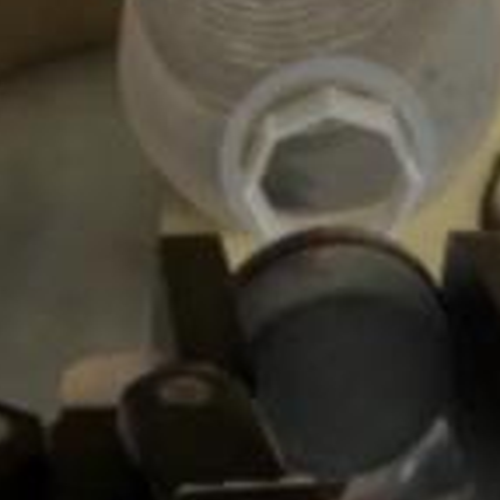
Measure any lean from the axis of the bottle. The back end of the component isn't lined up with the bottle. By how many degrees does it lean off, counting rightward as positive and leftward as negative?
+6°
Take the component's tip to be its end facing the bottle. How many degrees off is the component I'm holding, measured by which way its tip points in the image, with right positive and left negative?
-6°
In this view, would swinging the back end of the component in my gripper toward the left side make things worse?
No
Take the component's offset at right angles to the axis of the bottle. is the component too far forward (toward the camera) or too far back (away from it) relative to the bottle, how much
too far back, 2.2 mm
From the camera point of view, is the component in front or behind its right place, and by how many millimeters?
Behind, 2.2 mm
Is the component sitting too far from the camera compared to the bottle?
Yes
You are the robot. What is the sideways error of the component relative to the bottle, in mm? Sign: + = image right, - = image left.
-4.0 mm
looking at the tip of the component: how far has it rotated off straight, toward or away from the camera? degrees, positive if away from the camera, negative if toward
+4°
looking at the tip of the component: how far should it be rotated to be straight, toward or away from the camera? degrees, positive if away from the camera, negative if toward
-4°
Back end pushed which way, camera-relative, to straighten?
Away from the camera.
